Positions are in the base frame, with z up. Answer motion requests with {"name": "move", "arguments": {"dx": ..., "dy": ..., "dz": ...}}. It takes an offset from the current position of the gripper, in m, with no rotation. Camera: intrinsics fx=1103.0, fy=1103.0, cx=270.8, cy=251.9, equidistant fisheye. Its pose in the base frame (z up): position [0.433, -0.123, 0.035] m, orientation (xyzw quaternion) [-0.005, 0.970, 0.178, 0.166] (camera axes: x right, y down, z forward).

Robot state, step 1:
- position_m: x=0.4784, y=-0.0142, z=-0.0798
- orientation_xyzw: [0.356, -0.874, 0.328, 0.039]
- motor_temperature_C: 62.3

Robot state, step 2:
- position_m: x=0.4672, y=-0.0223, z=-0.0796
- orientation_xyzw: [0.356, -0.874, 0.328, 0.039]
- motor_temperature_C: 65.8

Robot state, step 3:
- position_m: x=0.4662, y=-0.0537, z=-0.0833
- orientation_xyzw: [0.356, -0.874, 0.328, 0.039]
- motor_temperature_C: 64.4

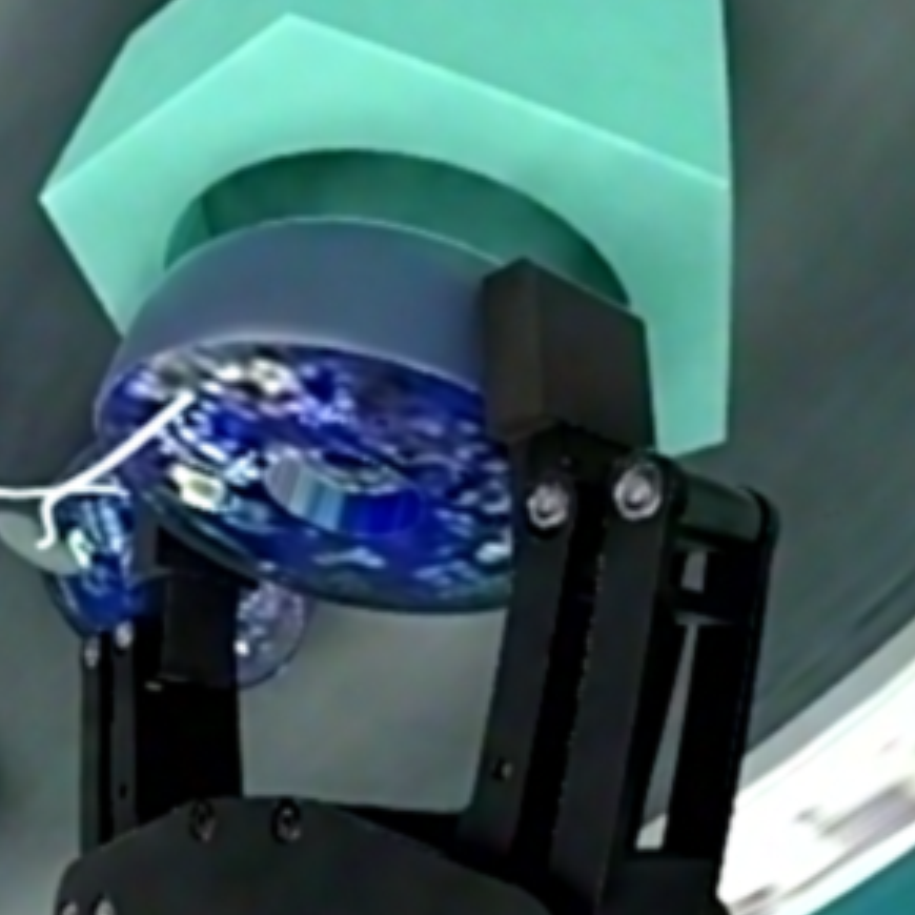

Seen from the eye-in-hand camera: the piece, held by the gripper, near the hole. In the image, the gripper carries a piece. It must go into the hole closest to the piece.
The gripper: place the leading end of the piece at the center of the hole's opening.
{"name": "move", "arguments": {"dx": -0.0007, "dy": -0.0034, "dz": -0.0070}}
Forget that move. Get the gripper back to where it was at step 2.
{"name": "move", "arguments": {"dx": 0.0010, "dy": 0.0314, "dz": 0.0037}}
